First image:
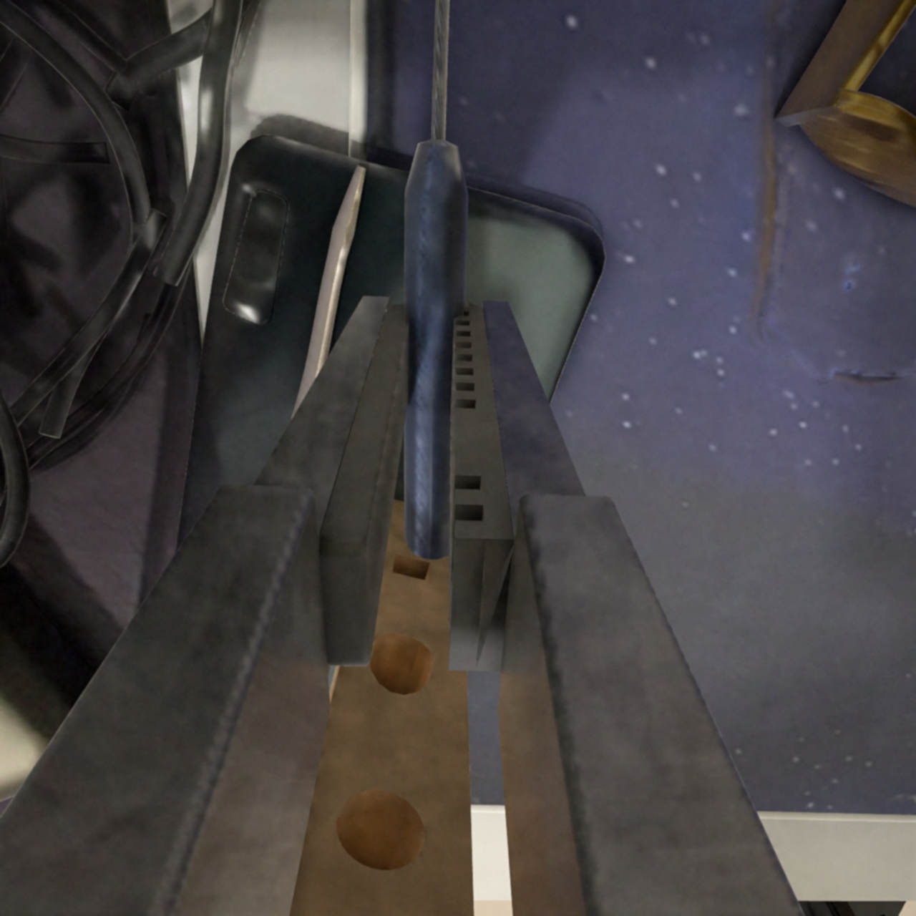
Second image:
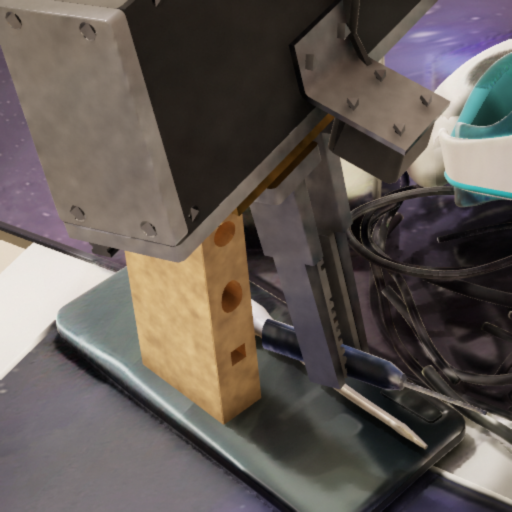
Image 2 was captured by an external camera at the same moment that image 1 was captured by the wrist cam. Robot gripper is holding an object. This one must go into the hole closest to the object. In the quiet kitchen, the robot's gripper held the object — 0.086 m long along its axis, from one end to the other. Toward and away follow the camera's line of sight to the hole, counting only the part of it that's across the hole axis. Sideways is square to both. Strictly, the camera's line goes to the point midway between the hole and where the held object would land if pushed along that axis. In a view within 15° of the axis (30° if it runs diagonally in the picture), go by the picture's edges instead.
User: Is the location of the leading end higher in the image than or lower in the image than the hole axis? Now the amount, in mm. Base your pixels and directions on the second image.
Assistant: 4 mm lower
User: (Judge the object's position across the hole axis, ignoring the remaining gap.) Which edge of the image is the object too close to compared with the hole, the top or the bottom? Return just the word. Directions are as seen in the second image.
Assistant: bottom
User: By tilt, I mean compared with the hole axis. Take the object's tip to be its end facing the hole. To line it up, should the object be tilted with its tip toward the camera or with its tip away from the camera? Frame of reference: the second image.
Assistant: Tilt it 7° with its tip away from the camera.
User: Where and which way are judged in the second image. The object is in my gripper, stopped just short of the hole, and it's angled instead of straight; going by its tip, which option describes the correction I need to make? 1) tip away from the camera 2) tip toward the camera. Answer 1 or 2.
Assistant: 1
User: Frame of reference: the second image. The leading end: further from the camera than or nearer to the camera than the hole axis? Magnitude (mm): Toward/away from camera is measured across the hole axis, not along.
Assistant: 6 mm further
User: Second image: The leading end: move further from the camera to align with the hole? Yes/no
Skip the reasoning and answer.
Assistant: no
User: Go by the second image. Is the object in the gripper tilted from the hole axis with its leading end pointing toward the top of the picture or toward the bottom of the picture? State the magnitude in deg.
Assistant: 13° down
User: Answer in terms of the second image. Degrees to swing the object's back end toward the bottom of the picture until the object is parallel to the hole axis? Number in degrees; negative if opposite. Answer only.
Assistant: 13
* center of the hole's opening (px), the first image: [400, 662]
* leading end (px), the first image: [432, 542]
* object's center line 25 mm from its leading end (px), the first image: [435, 381]
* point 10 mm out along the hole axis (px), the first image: [417, 606]
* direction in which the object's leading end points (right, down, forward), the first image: [-0.03, 0.93, 0.37]
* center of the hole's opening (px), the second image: [231, 296]
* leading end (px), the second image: [266, 332]
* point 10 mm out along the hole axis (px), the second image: [251, 308]
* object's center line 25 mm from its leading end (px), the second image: [327, 354]
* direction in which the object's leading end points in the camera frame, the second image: [-0.84, -0.27, 0.47]
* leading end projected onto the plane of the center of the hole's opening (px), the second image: [233, 310]
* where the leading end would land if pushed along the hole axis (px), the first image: [403, 634]
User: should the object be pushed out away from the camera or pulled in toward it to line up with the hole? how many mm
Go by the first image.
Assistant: pulled in toward the camera, 7 mm
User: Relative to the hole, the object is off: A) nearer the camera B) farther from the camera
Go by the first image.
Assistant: B
